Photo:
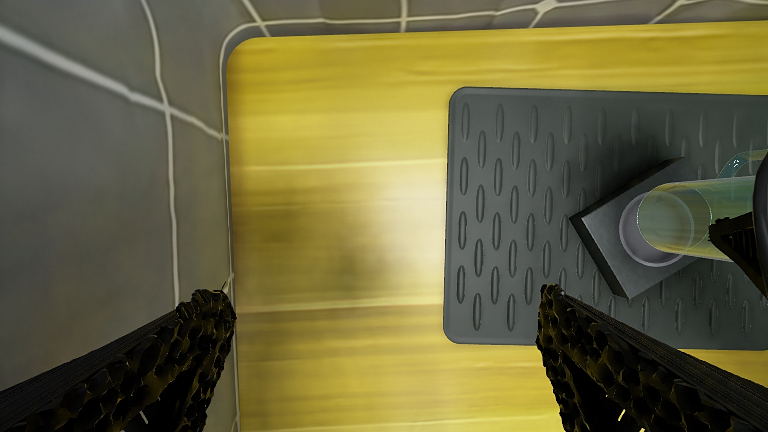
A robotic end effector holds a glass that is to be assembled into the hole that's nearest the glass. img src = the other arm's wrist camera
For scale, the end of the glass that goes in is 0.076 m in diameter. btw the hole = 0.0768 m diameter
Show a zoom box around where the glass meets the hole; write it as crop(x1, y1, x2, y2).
crop(600, 130, 760, 290)
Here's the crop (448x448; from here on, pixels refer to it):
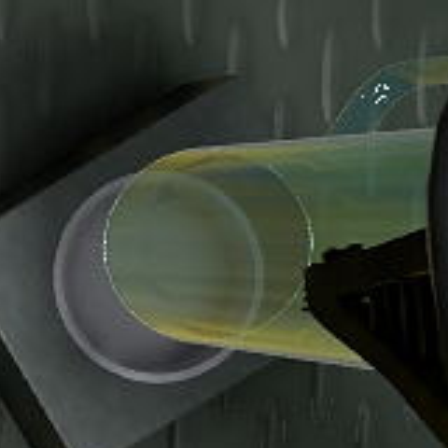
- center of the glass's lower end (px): (206, 245)
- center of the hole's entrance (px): (159, 276)
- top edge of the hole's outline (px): (162, 179)
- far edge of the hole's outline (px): (255, 279)
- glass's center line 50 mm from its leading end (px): (322, 249)
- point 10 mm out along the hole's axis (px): (180, 277)
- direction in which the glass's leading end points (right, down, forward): [0.09, -0.02, 1.00]
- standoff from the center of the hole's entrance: 7.4 mm
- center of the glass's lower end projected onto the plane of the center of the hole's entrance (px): (190, 245)
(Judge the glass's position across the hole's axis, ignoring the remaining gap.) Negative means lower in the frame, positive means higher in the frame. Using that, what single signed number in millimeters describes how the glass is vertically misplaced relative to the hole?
+12.6 mm
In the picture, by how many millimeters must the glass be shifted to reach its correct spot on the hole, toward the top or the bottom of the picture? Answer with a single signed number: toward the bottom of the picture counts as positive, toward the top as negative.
+12.6 mm
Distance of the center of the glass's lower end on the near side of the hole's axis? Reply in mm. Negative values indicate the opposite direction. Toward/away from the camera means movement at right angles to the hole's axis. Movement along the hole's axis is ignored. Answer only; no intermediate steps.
-11.9
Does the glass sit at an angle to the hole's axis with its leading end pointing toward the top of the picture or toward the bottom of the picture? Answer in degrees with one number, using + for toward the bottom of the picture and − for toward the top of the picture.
-1
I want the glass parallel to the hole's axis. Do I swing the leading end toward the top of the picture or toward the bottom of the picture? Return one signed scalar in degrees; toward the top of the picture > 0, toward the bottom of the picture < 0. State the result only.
-1
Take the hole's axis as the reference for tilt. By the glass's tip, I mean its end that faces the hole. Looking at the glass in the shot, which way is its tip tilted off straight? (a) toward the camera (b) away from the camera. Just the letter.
b
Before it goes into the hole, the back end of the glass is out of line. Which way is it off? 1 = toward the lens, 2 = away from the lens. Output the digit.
1
